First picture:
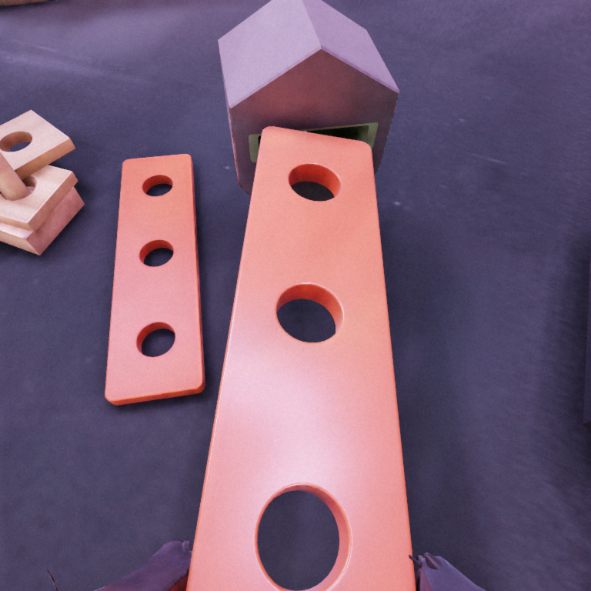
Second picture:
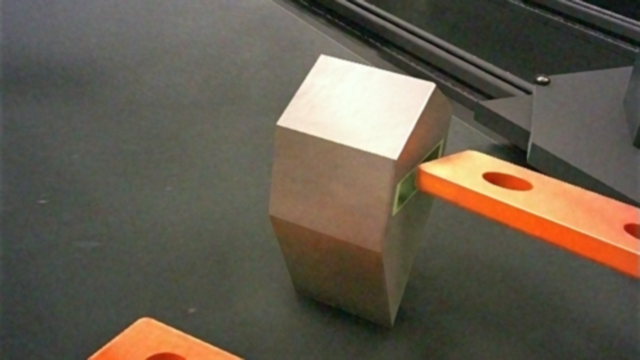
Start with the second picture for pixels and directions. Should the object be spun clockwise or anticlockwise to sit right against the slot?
anticlockwise
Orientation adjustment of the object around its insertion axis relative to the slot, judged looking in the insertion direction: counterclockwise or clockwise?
counterclockwise
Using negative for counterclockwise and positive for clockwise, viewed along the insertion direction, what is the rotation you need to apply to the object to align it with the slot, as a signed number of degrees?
-7°
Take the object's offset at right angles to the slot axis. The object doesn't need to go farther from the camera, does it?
Yes, it does.
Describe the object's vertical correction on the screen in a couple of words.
Move it down
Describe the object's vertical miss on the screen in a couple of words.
Too far up
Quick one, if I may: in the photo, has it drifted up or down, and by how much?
Up, 3.8 mm
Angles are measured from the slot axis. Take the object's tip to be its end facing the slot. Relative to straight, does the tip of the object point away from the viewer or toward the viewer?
away
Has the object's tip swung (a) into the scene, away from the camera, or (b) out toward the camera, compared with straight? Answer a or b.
a
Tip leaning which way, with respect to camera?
Away from the camera.
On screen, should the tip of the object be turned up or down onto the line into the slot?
down
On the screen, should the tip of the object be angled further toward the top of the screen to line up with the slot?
No
